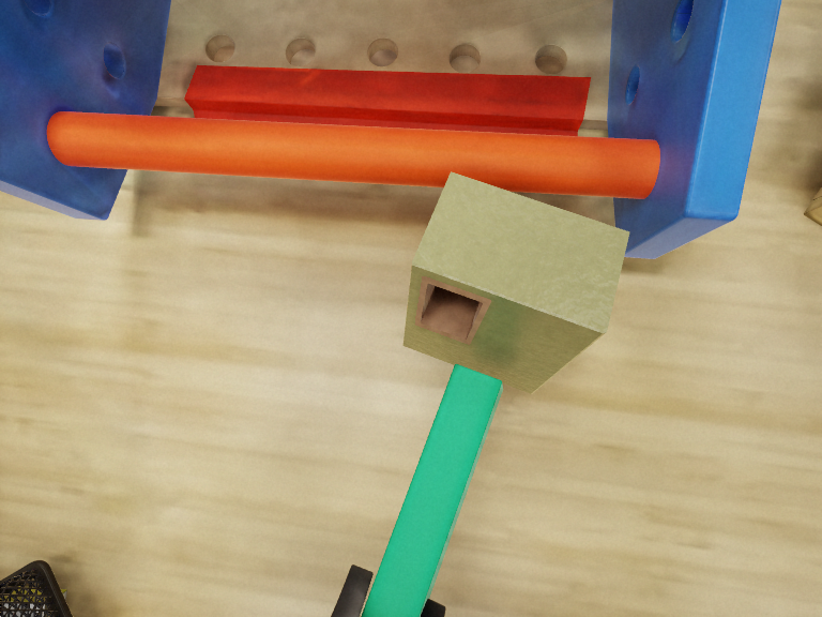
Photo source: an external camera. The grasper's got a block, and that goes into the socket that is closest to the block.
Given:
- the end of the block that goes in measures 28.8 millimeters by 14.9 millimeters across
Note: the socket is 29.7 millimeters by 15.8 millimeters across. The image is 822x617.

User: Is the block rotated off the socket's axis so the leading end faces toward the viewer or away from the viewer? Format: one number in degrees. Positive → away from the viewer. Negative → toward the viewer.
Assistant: -14

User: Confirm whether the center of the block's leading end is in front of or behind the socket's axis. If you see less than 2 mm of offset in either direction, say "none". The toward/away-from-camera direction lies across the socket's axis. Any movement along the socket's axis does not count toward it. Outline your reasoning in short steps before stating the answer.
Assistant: Leading end at (481, 376), socket at (448, 314)
Gap along the axis ≈ 8.2 mm
Pushed straight in, it lands at (488, 353)
Its miss has a component of 24.1 px away from the viewer
Scale that way ≈ 1.2 px/mm
Offset = 24.1 / 1.2 = 20.1 mm
Final answer: Behind

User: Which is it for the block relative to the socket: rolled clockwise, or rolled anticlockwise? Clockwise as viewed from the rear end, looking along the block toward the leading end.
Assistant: Anticlockwise

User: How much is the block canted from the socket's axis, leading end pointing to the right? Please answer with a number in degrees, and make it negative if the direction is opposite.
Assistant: 1

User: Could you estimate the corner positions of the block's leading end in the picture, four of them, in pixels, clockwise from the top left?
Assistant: (454, 363), (502, 380), (503, 388), (463, 372)

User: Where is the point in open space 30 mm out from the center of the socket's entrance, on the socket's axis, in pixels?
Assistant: (412, 408)

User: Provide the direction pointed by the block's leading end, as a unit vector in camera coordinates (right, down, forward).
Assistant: [0.36, -0.92, 0.15]

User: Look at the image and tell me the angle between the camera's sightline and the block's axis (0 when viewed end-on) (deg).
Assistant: 86

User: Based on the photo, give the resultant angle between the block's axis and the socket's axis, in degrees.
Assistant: 14
